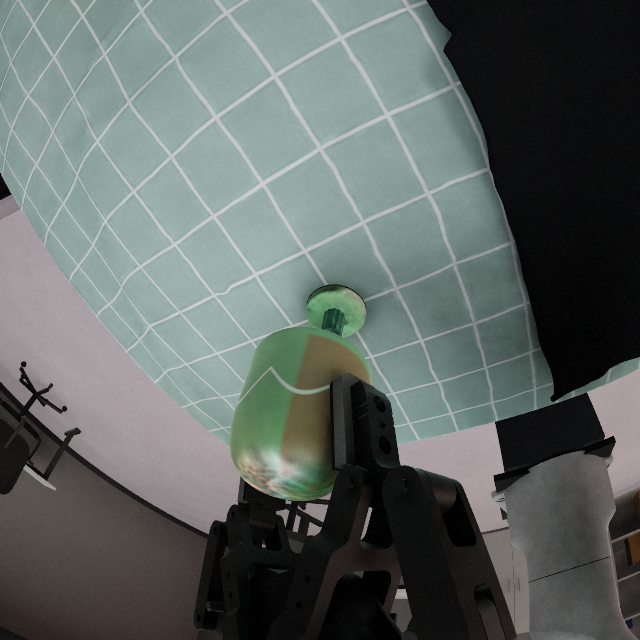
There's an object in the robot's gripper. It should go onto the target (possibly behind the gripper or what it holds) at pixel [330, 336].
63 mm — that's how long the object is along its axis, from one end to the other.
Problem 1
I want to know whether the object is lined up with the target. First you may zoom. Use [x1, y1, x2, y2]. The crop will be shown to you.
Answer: [250, 280, 430, 460]
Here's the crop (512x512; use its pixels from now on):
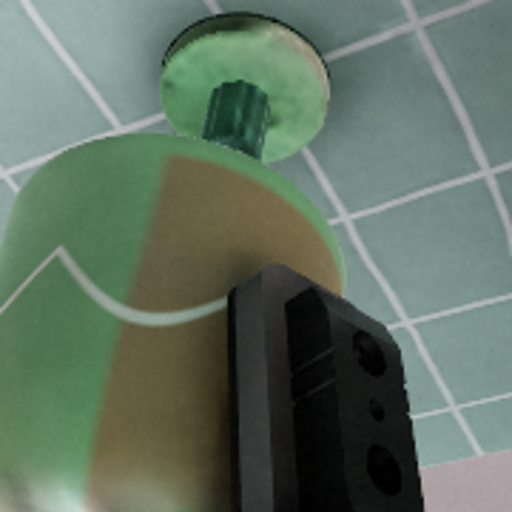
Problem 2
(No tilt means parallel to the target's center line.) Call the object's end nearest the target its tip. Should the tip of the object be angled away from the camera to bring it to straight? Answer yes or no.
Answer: no
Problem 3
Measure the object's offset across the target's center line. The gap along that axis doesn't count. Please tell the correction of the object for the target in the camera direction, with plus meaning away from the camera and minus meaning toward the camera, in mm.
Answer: +3 mm
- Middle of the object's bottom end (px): (172, 269)
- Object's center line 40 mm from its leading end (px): (126, 457)
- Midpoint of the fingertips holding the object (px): (158, 400)
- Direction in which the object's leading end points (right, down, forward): [0.15, -0.57, 0.81]
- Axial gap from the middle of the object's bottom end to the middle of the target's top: 35 mm
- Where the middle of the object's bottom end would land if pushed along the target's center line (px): (204, 143)
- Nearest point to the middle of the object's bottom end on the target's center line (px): (200, 288)
